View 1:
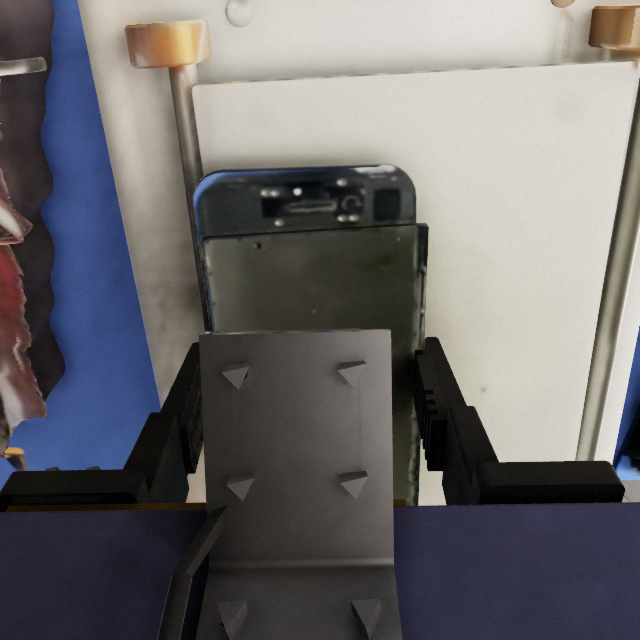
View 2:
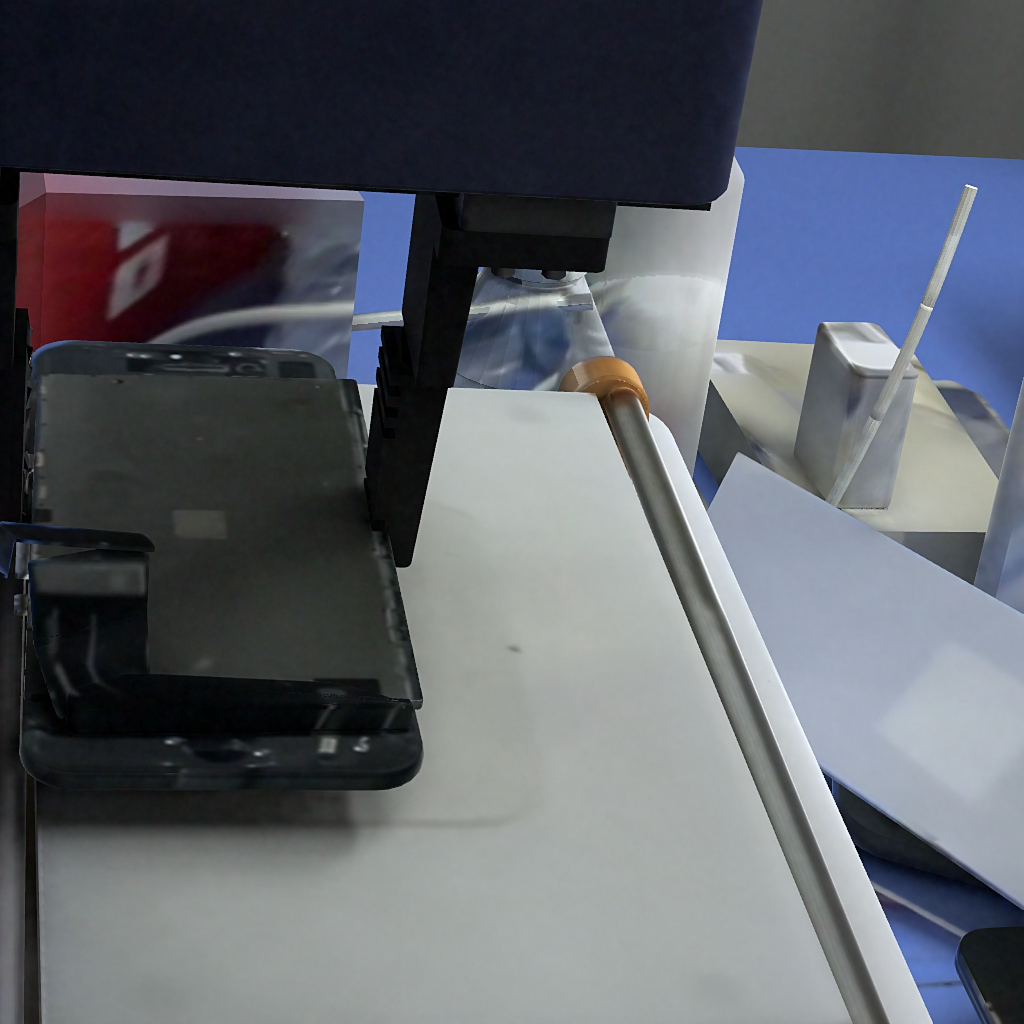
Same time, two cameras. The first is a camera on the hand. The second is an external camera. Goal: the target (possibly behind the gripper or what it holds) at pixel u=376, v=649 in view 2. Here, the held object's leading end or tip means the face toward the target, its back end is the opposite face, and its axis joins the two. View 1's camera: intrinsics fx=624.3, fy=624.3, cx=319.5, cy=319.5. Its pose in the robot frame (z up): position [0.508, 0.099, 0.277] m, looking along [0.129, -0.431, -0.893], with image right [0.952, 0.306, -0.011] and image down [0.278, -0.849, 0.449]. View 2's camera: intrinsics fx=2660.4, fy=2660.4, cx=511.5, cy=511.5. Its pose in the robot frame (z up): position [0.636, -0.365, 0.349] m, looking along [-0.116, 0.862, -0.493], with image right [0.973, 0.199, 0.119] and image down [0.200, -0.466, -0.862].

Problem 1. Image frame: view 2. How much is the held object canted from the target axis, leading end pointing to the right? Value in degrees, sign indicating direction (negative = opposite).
-0.2
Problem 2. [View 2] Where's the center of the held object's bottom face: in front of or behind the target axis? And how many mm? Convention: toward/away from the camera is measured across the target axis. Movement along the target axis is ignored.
9 mm behind
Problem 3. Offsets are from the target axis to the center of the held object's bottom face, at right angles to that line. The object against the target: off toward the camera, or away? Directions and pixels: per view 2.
away
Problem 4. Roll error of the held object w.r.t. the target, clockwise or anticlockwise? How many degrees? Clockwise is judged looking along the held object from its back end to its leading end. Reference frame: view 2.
0.6° clockwise
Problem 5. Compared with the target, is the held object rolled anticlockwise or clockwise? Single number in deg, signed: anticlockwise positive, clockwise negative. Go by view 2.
-0.6
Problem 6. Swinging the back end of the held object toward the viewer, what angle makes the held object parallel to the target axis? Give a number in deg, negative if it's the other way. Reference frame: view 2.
-1.5
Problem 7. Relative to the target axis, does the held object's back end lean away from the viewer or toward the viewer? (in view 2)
Toward
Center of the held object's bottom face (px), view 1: [316, 384]
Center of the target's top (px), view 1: [409, 395]
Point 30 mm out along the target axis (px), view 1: [421, 456]
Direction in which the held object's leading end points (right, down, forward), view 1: [0.01, -0.47, 0.88]
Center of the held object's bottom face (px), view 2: [201, 549]
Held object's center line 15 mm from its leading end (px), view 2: [207, 472]
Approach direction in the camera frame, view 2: [-0.12, 0.86, 0.49]
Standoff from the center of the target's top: 11 mm
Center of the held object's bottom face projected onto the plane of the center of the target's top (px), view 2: [197, 606]
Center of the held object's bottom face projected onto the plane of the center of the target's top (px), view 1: [317, 365]
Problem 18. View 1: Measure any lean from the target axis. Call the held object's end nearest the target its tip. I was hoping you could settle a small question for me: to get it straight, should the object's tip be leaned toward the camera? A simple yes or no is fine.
No
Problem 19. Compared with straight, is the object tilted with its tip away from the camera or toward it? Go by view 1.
It's tilted with its tip toward the camera.
